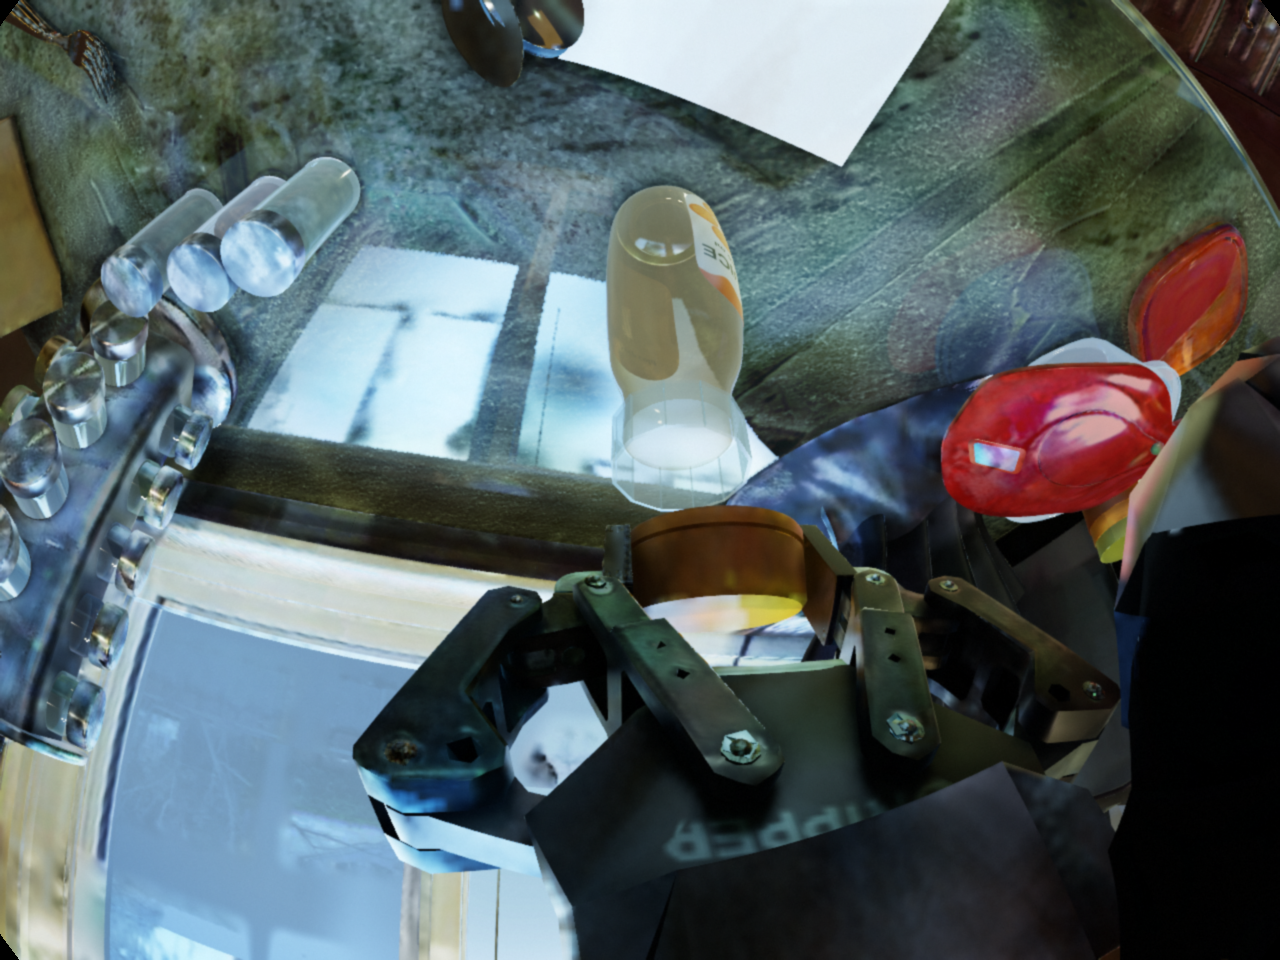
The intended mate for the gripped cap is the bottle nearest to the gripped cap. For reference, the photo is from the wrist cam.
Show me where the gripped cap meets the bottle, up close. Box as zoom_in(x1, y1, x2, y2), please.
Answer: zoom_in(500, 360, 850, 710)
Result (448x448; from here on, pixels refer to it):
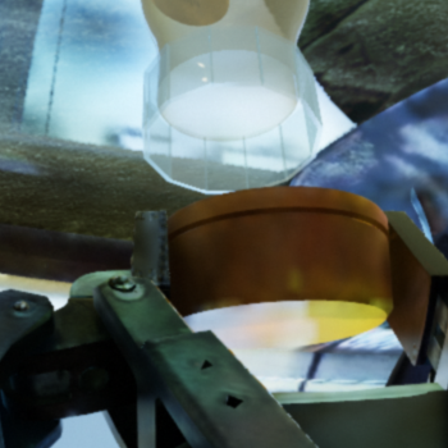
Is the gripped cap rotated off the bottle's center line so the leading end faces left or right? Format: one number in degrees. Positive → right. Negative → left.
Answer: +2
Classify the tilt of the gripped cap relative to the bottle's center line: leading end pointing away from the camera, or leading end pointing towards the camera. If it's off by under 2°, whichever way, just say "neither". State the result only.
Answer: Towards
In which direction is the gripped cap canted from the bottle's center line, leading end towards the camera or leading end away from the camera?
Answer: Towards
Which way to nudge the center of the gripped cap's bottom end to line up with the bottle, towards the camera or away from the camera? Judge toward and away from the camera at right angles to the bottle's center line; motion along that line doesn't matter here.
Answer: Away
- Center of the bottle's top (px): (232, 143)
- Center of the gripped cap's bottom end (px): (273, 230)
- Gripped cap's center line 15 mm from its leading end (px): (276, 291)
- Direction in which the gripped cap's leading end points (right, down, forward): [0.00, -0.89, 0.46]
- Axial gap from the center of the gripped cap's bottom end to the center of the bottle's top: 28 mm
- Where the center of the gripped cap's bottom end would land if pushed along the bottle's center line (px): (263, 138)
